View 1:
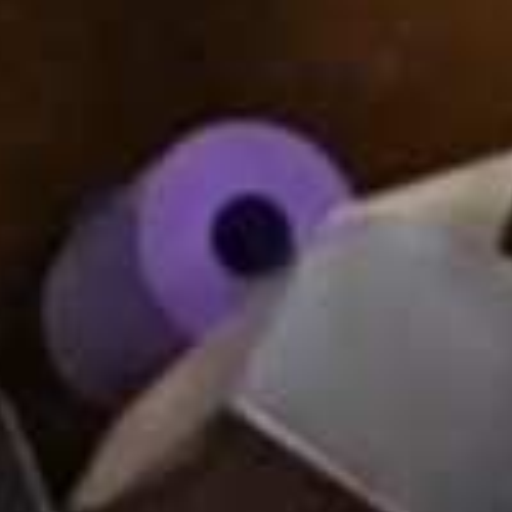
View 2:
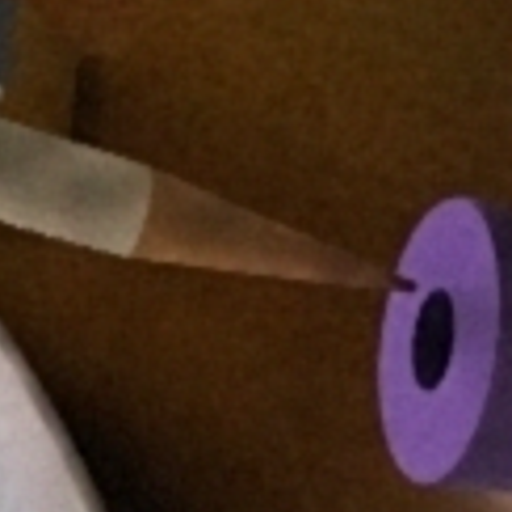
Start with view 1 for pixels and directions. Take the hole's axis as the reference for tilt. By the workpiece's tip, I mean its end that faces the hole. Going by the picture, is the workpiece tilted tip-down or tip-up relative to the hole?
tip-up
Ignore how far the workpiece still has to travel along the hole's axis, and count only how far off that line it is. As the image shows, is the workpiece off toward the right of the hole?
Yes
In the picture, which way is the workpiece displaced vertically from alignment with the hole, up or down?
Down
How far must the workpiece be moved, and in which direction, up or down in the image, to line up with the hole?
2.4 mm up
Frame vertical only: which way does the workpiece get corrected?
Toward the top
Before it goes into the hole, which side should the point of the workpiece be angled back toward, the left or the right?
It should be angled back toward the left.
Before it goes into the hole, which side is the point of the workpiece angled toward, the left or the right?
It's angled toward the right.
